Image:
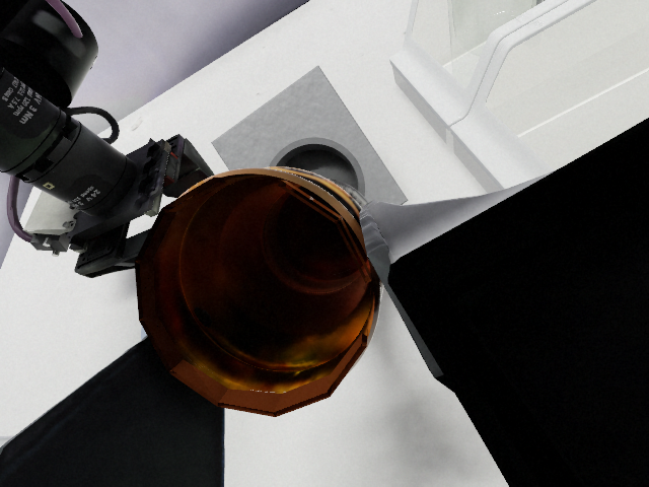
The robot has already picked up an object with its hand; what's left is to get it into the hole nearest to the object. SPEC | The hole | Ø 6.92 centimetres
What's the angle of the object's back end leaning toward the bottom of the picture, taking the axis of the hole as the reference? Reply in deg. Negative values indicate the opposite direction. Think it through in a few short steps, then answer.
Leading end at [326, 230]
50 mm back along its center line: [313, 242]
If it were straight, that would be at [319, 229]
The difference has a component of 13.1 px toward the bottom of the picture
At about 1.95 px/mm, that's 13.1 / 1.95 = 6.7 mm
Its back end leans asin(6.7 / 50) = 8° that way, so its leading end points toward the top of the picture
Answer: +8

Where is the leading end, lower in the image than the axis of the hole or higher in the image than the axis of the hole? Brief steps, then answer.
Leading end at [326, 230], hole at [313, 189]
Gap along the axis ≈ 31.5 mm
Pushed straight in, it lands at [329, 230]
Its miss has a component of 41.4 px toward the bottom of the picture
Scale that way ≈ 1.3 px/mm
Offset = 41.4 / 1.3 = 31.8 mm
Answer: lower

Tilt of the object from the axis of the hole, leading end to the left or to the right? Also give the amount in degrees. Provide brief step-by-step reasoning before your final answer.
Leading end at [326, 230]
50 mm back along its center line: [313, 242]
If it were straight, that would be at [319, 229]
The difference has a component of 6.0 px to the left
At about 1.94 px/mm, that's 6.0 / 1.94 = 3.1 mm
Its back end leans asin(3.1 / 50) = 4° that way, so its leading end points to the right
Answer: 4° right

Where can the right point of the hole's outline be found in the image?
[358, 188]

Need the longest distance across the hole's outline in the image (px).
91

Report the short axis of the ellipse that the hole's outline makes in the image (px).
88

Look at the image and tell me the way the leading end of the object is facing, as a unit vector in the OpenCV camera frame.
[0.15, -0.17, 0.98]

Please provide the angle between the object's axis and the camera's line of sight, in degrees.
11
